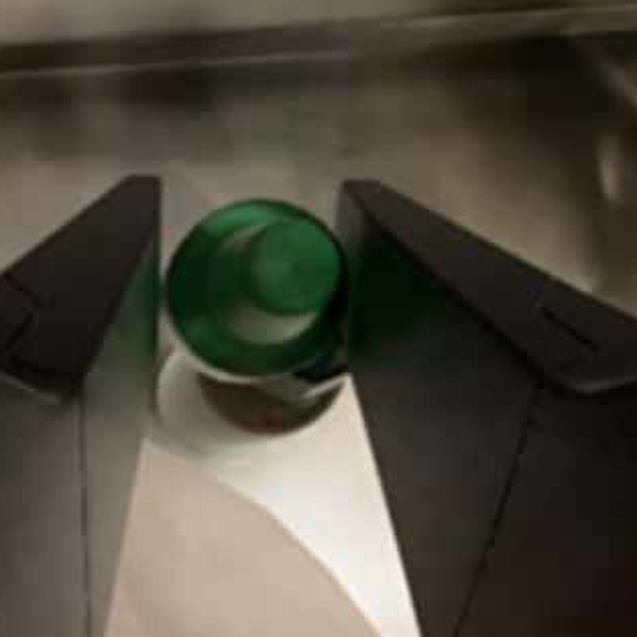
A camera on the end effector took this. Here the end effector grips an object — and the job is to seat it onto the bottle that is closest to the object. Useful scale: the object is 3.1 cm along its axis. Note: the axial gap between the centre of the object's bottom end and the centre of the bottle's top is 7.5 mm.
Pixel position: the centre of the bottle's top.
(314, 325)
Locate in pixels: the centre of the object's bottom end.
(244, 298)
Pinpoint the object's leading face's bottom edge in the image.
(246, 384)
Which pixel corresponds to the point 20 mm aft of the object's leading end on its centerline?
(262, 276)
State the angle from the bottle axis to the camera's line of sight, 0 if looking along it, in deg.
23.1°
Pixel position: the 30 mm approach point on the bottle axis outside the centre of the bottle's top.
(399, 242)
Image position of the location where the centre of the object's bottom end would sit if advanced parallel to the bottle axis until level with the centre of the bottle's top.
(231, 315)
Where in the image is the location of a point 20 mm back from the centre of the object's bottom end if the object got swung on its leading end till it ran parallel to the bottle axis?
(288, 239)
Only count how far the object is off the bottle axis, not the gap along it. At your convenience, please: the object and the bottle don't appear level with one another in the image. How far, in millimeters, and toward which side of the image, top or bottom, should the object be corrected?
Toward the bottom, 1.1 mm
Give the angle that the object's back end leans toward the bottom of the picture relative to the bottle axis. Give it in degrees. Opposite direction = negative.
11.1
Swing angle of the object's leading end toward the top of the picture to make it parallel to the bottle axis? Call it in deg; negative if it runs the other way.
-11.1
